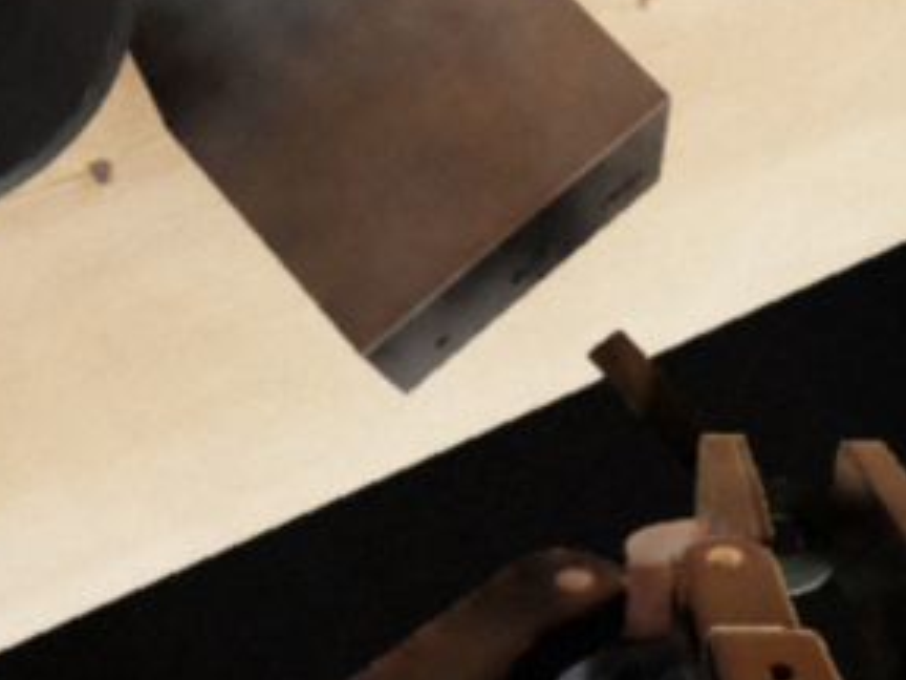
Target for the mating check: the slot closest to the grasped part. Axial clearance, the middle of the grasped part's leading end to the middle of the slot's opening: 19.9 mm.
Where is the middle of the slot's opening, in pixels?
[534, 264]
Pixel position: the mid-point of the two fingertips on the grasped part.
[784, 493]
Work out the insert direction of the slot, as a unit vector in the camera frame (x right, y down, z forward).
[-0.67, -0.72, 0.18]
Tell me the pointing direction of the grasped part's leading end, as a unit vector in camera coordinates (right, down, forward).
[-0.66, -0.71, 0.24]
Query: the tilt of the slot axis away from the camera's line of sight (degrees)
75°
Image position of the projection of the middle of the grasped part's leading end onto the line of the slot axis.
[606, 343]
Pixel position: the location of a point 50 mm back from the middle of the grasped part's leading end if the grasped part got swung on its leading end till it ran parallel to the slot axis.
[803, 561]
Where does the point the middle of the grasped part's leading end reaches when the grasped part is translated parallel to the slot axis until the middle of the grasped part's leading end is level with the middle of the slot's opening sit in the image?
[527, 257]
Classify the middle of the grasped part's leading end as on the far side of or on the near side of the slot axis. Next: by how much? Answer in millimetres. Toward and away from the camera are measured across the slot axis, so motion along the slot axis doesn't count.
Can't tell exactly from this view: probably between 11.0 mm to the near side and 1.0 mm to the near side. I'd look again from closer, or from another side.
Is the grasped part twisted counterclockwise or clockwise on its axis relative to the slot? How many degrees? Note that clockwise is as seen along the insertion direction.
Unclear from this view: probably between 26° clockwise and 6° counterclockwise. A closer look or another angle would help.
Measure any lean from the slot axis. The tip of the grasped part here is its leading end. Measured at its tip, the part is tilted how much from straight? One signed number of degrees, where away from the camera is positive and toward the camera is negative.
+4°
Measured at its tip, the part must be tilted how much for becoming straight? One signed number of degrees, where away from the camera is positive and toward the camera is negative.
-4°
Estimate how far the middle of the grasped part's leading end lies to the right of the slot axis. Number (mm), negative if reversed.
-0.2
